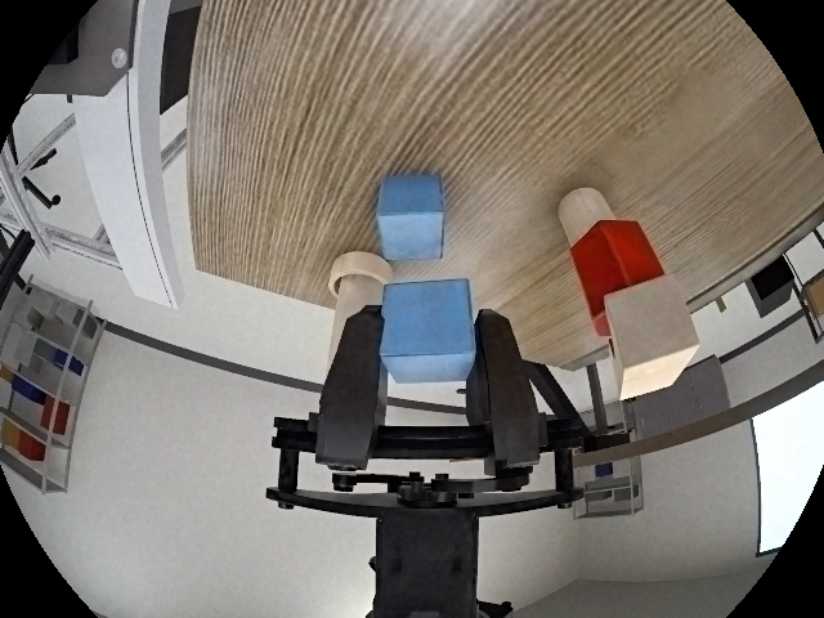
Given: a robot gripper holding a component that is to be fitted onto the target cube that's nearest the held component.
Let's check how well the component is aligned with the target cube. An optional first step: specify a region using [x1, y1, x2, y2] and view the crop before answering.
[250, 120, 540, 410]
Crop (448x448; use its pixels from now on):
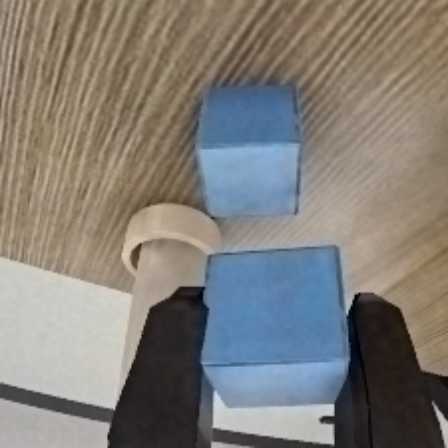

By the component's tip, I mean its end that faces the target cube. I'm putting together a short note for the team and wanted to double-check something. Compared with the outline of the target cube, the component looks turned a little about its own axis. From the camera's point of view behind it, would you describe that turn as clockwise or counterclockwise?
Counterclockwise

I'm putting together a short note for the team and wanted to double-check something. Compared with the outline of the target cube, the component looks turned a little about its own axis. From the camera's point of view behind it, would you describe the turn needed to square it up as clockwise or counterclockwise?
Clockwise

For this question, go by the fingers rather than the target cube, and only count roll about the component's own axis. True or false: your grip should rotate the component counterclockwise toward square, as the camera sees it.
False

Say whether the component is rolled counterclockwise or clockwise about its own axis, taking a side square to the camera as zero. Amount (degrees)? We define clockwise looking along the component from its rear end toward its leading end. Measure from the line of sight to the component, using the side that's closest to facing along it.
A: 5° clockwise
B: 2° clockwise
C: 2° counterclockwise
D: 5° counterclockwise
D

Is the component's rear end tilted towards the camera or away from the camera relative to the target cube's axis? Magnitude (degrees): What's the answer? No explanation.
Away, 1°

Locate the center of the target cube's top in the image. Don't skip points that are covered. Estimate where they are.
(251, 183)

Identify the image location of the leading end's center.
(278, 283)

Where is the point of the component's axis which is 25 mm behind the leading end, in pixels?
(279, 380)

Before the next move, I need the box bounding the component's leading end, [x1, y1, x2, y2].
[205, 243, 339, 315]

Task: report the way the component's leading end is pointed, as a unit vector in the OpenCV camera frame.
[0.02, -0.86, 0.51]

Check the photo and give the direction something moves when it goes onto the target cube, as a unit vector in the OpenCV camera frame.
[0.02, -0.86, 0.52]

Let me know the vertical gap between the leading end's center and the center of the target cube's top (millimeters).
34.2 mm

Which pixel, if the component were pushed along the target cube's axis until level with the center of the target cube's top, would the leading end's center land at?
(276, 182)

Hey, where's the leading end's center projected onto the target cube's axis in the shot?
(247, 284)

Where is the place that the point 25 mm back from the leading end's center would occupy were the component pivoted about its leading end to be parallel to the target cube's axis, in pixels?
(278, 380)
